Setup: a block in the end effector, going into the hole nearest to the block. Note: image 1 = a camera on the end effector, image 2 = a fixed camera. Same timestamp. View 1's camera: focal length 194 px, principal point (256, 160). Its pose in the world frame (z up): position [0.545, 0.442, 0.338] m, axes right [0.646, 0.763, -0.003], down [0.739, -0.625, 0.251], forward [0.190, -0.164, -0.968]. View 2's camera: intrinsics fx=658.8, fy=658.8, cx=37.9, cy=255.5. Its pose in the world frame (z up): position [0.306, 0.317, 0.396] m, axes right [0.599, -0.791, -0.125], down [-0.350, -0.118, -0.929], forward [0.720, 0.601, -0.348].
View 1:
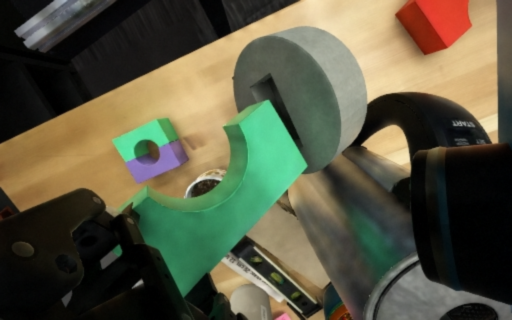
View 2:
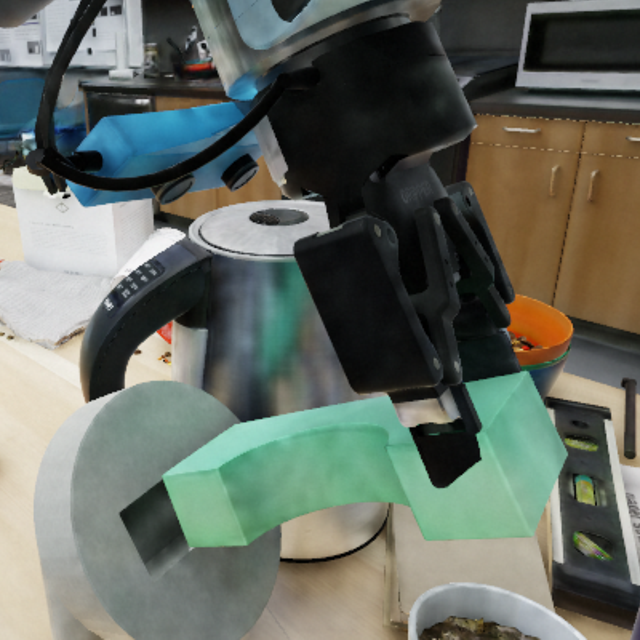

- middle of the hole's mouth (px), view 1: (275, 116)
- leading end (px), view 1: (278, 135)
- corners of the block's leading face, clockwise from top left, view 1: (248, 105), (269, 98), (308, 166), (284, 162)
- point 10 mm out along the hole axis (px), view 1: (268, 120)
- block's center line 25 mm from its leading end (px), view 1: (261, 151)
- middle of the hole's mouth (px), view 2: (183, 508)
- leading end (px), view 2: (212, 481)
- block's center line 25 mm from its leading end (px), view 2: (251, 476)
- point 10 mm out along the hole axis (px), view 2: (195, 507)
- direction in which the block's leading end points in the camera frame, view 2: [-0.61, 0.34, 0.72]
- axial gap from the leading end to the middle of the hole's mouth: 11.4 mm
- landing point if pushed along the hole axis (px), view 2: (199, 483)
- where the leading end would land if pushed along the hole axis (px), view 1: (285, 130)
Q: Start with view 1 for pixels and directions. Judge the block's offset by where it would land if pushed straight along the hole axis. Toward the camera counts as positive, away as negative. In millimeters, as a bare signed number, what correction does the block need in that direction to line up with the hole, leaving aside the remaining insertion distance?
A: -2.6
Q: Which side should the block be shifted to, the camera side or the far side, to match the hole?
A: The far side, 2.6 mm.
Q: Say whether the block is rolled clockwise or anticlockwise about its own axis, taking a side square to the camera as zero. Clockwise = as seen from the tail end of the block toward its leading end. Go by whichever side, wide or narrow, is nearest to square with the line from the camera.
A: clockwise
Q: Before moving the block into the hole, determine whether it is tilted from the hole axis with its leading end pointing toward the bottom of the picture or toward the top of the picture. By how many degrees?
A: up, 9°
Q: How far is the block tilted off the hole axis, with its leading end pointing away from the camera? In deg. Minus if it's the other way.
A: -6
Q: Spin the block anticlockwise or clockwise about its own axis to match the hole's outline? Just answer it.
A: anticlockwise
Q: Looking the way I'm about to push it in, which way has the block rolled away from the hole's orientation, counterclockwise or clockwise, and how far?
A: Clockwise, 5°.
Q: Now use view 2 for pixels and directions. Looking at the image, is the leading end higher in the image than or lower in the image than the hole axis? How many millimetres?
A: higher, 11.9 mm
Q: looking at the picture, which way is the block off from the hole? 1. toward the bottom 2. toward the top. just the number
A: 2
